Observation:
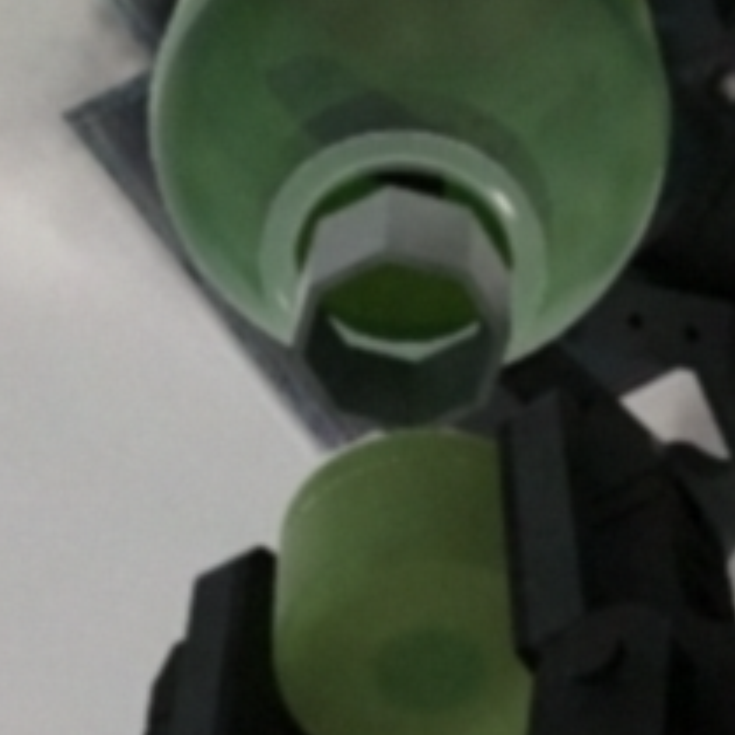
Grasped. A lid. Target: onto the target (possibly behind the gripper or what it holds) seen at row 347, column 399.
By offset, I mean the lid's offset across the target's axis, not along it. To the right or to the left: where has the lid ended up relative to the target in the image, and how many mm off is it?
To the right, 4 mm
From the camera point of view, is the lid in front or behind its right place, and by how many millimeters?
Behind, 7 mm
